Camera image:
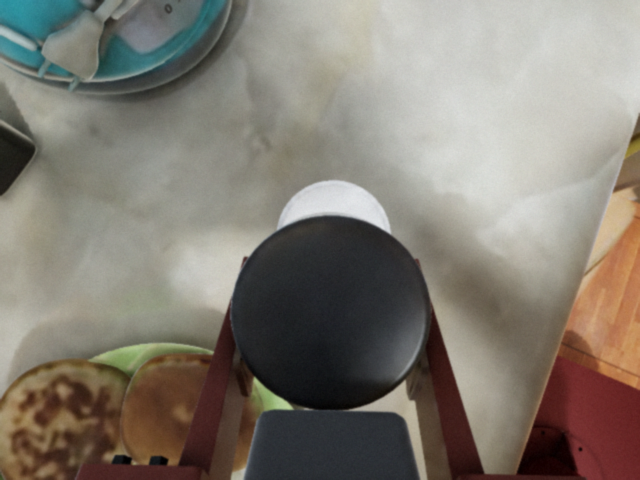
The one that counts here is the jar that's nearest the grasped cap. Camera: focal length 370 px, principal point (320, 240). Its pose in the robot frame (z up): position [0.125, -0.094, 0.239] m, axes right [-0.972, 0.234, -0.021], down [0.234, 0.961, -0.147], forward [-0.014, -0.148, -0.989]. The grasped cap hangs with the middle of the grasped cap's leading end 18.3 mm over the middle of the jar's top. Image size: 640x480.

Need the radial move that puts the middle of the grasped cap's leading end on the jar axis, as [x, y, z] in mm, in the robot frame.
[-6.4, -20.1, 0.0]
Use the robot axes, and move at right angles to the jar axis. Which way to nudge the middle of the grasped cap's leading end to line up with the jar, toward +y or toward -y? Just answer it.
-y
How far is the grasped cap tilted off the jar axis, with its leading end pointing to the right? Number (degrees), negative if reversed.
0
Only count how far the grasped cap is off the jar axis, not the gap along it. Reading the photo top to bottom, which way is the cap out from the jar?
Toward the bottom
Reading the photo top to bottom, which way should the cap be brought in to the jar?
Toward the top
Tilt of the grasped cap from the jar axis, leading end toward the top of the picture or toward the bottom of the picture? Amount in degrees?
up, 15°
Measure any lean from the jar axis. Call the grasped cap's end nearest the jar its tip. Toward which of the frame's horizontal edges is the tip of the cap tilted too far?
Toward the top edge
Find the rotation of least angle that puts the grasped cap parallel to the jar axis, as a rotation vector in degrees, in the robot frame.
[15, -3, 0]
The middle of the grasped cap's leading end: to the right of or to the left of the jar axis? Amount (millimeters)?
left, 1.5 mm
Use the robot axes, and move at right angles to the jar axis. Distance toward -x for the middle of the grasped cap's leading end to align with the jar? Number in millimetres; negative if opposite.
6.4
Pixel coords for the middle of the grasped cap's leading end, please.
(329, 293)
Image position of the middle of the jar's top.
(333, 235)
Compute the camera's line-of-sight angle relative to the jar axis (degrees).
9°
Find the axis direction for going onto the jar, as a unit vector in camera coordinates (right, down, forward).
[0.02, 0.15, 0.99]
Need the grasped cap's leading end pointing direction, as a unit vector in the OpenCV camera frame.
[0.01, -0.12, 0.99]
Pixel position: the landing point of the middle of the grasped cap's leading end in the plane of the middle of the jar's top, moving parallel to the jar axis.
(329, 294)
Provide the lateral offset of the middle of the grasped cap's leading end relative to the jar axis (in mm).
21.1 mm
